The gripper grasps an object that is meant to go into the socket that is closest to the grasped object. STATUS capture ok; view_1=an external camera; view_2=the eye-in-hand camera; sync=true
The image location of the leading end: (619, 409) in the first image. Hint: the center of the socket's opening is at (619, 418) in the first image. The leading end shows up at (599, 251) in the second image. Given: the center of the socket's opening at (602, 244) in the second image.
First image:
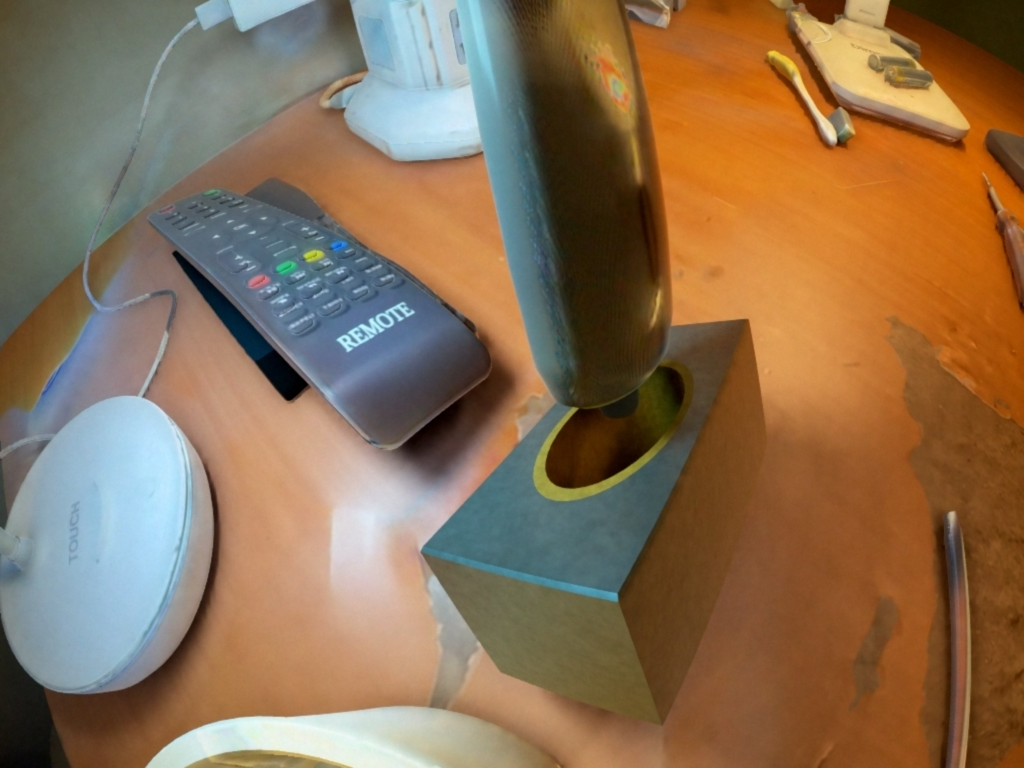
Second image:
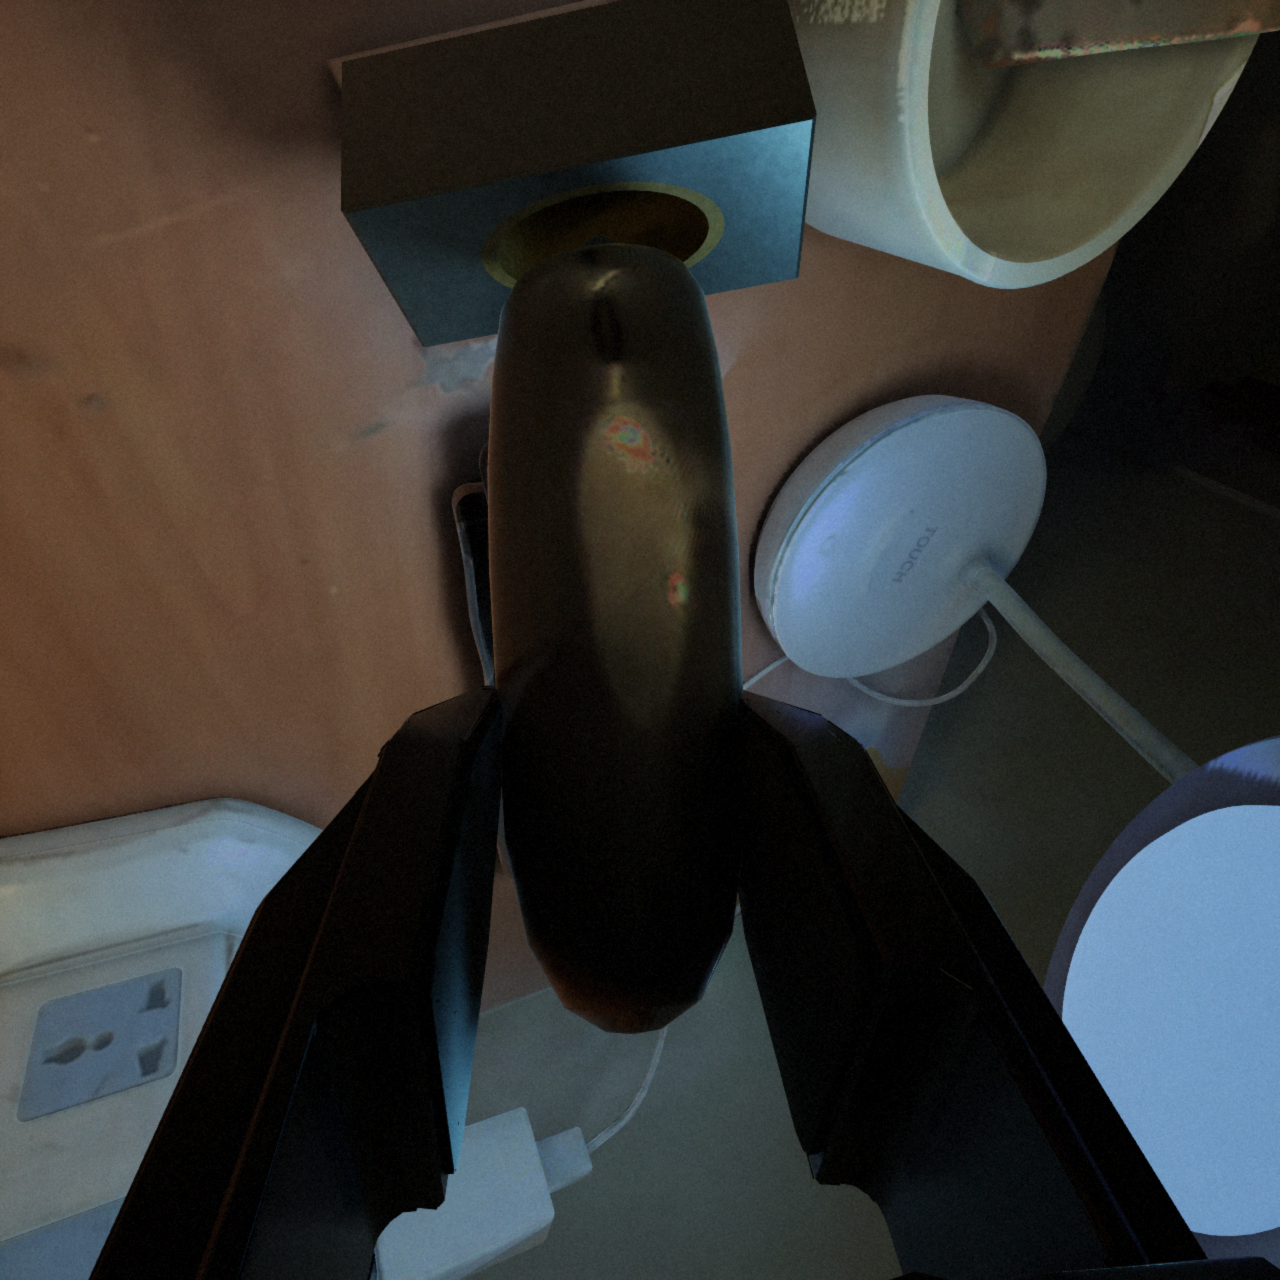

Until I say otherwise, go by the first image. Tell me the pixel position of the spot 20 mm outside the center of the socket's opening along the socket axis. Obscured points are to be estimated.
(586, 314)
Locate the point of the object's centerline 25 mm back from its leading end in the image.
(600, 270)
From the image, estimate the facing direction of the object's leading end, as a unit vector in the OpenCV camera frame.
[0.20, 0.88, 0.43]
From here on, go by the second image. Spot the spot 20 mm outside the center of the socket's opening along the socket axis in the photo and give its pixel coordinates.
(614, 335)
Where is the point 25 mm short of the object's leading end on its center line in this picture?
(604, 351)
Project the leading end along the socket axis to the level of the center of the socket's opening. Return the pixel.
(598, 244)
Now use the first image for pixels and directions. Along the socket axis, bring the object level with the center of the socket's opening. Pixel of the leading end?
(621, 416)
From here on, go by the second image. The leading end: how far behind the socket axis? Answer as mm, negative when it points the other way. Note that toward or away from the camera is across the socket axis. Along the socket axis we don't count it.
-0.1
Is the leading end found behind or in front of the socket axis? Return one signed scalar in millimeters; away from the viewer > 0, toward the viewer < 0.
-0.1
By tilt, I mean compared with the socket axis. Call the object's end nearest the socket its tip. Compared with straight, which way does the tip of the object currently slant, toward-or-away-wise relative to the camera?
Away from the camera
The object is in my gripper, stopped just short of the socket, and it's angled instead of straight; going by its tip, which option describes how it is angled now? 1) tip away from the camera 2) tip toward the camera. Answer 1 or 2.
1
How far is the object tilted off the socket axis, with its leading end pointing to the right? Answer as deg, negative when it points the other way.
+3
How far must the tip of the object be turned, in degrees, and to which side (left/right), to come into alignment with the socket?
3 degrees, left
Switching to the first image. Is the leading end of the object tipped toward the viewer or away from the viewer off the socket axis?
Away
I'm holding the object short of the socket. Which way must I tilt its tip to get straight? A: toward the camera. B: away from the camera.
A
